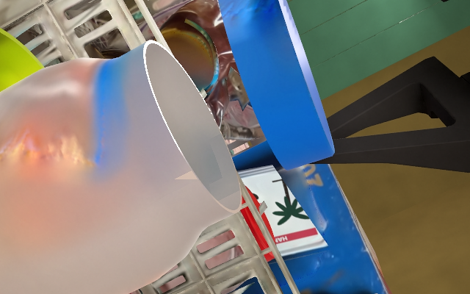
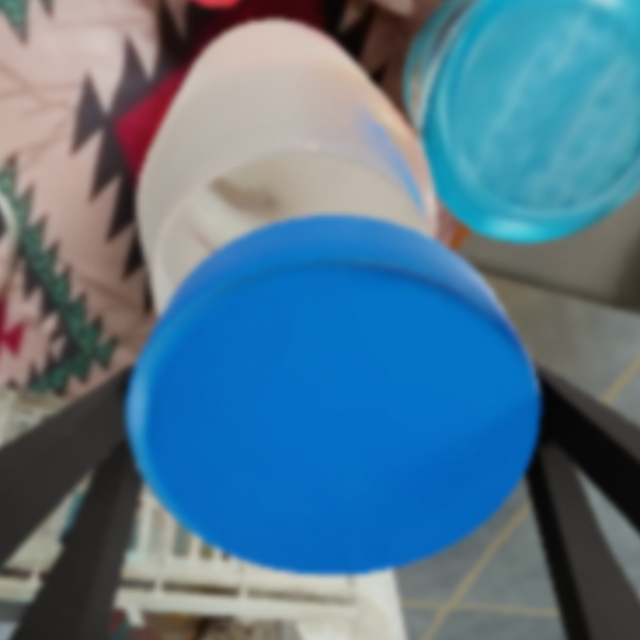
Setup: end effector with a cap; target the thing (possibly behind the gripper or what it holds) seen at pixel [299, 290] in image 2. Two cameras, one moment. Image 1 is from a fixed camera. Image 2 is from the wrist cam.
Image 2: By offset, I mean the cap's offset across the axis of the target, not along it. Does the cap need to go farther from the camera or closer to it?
Closer to the camera, by 7.9 mm.
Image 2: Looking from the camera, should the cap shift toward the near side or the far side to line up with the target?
Near side
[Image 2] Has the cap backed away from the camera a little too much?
Yes
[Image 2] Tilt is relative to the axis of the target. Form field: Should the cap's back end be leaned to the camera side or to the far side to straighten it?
The back end should be leaned 6° to the far side.
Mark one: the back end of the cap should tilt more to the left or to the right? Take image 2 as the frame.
right
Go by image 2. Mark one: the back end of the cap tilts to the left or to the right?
left
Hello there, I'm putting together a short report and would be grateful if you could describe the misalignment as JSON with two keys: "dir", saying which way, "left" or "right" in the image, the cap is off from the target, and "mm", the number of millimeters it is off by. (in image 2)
{"dir": "right", "mm": 4.4}
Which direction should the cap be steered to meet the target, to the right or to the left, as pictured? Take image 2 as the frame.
It should be steered to the left.
